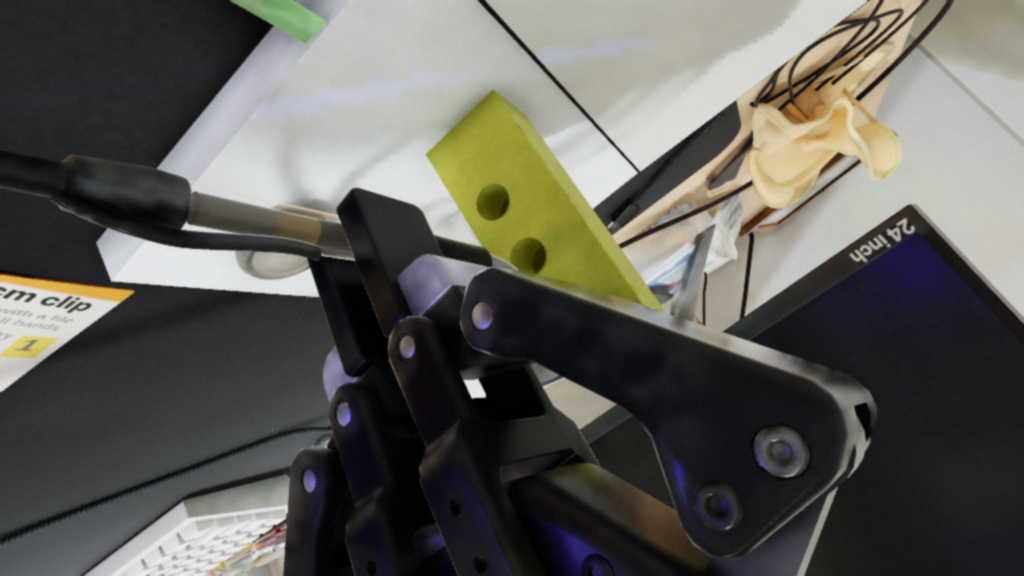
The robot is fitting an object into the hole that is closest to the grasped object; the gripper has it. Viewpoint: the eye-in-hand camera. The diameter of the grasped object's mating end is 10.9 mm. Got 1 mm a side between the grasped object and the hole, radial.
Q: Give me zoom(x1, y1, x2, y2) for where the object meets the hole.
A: zoom(460, 210, 570, 320)
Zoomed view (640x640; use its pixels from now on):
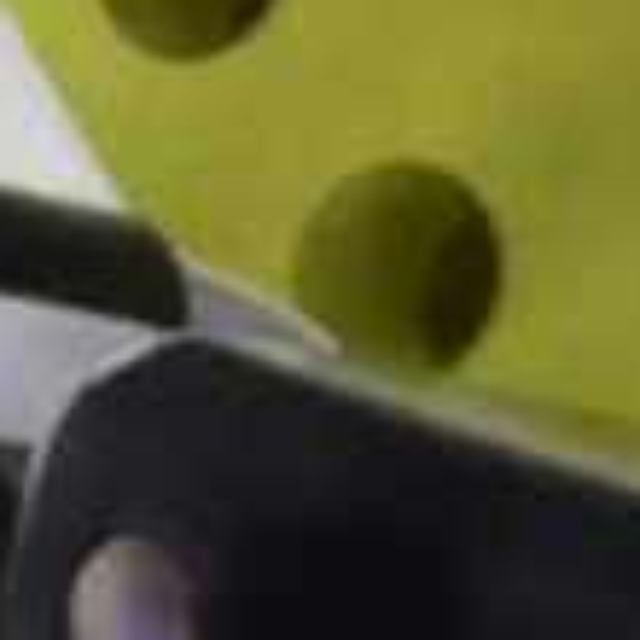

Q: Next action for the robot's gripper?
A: Swing the object's rear end 12° towards the camera, pivoting on its leading end. Shift the object 6 mm up in the image and 2 mm towards the camera. Then guide it straight in.

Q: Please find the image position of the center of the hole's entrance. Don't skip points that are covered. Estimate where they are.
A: [394, 273]

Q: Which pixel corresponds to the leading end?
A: [318, 368]

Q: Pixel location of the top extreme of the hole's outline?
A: [421, 160]

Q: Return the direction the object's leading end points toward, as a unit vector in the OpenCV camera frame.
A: [0.62, 0.11, 0.77]

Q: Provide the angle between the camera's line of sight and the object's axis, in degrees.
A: 39°

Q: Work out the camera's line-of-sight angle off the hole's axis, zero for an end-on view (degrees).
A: 26°

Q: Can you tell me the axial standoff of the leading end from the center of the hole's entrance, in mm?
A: 2 mm

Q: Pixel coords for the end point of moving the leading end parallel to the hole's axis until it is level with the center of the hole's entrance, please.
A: [334, 371]
